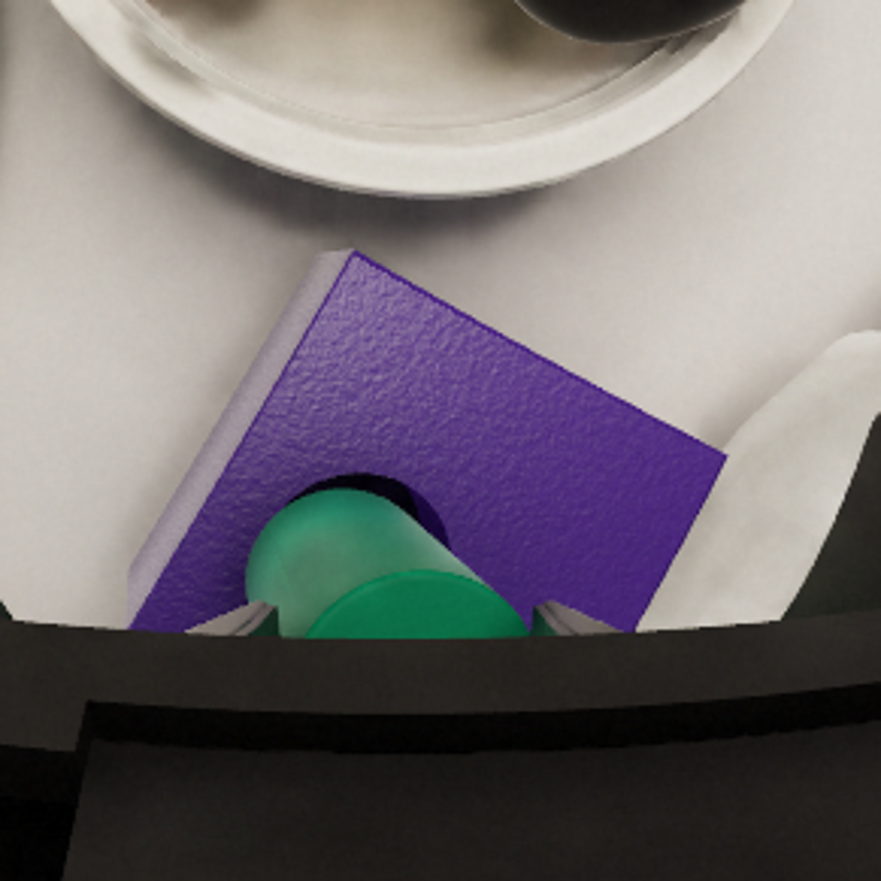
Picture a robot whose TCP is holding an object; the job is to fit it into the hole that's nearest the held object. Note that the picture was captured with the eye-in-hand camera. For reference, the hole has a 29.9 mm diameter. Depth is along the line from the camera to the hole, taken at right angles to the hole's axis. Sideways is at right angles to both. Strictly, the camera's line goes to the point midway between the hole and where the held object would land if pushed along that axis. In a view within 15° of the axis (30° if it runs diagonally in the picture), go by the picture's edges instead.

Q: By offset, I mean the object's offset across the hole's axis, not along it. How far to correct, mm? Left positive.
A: -3.4 mm
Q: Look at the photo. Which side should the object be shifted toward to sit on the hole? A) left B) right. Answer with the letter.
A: B
